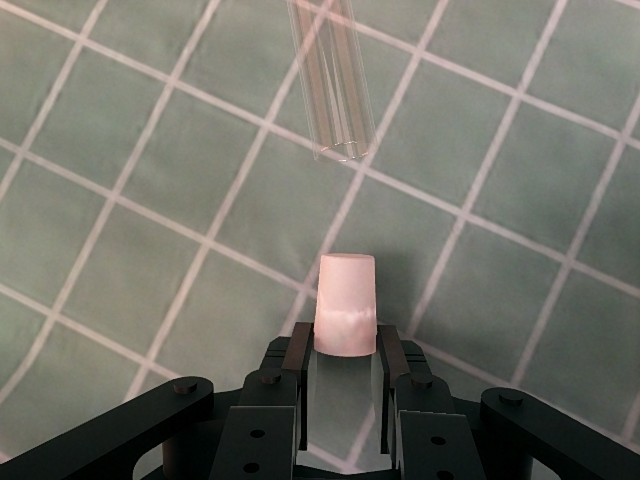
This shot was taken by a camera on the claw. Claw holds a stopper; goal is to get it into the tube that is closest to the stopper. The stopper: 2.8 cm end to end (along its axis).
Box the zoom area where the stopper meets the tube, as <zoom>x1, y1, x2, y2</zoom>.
<zoom>220, 100, 530, 410</zoom>
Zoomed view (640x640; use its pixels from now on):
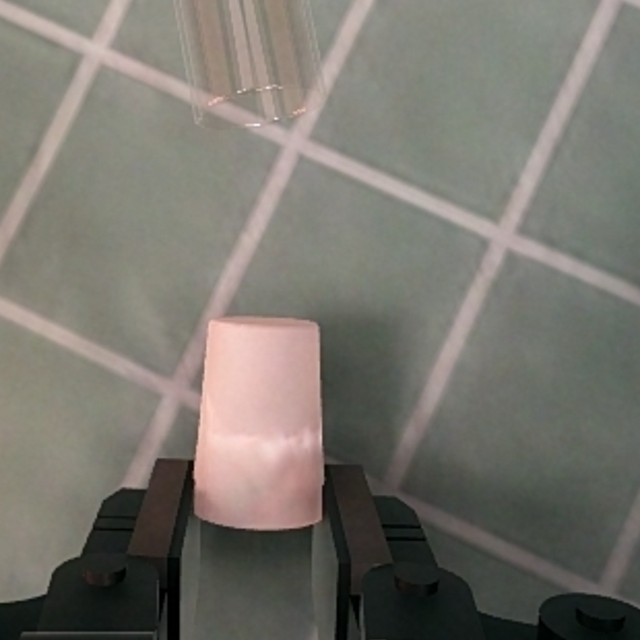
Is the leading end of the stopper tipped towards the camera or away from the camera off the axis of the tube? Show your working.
If it were straight, the stopper would be seen about 86° from end-on
It's seen about 94° from end-on
Its tail end leans 94 - 86 = 8° away from the camera, so its leading end points towards the camera
So: towards
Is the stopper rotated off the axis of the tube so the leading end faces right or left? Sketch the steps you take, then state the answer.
Leading end at [263, 320]
20 mm back along its center line: [259, 457]
If it were straight, that would be at [288, 458]
The difference has a component of 29.0 px left
At about 6.94 px/mm, that's 29.0 / 6.94 = 4.2 mm
Its tail end leans asin(4.2 / 20) = 12° that way, so its leading end points right
So: right
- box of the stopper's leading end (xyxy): [208, 316, 319, 325]
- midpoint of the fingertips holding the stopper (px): [256, 539]
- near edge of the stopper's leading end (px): [261, 324]
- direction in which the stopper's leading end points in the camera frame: [0.03, -1.00, -0.04]
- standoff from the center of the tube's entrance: 30.6 mm
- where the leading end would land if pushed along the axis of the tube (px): [227, 116]
